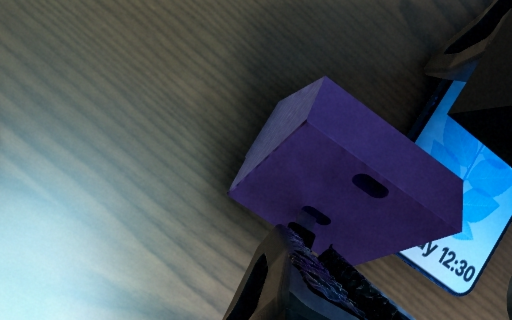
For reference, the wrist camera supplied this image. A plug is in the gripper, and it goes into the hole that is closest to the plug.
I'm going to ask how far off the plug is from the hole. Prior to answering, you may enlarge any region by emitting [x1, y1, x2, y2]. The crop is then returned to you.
[270, 170, 370, 270]
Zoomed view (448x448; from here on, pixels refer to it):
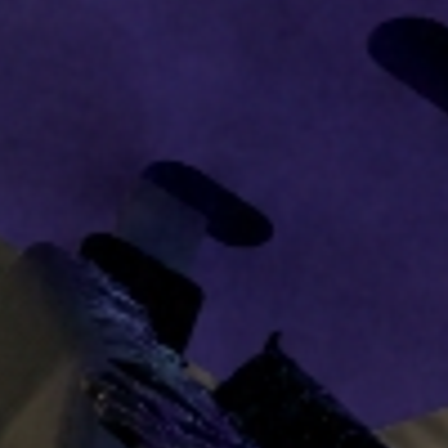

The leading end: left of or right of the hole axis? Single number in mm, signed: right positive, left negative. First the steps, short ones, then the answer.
Leading end at (170, 200), hole at (206, 205)
Gap along the axis ≈ 0.6 mm
Pushed straight in, it lands at (172, 194)
Its miss has a component of 35.2 px left
Scale that way ≈ 11.45 px/mm
Offset = 35.2 / 11.45 = 3.1 mm
Final answer: -3.1

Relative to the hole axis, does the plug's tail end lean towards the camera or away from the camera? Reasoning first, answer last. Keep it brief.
If it were straight, the plug would be seen about 57° from end-on
It's seen about 67° from end-on
Its tail end leans 67 - 57 = 10° away from the camera, so its leading end points towards the camera
Final answer: Away
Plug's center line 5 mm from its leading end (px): (151, 249)
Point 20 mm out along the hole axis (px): (141, 402)
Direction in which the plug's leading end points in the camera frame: [0.40, -0.79, 0.46]
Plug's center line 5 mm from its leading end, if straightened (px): (154, 245)
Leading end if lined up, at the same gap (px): (204, 210)
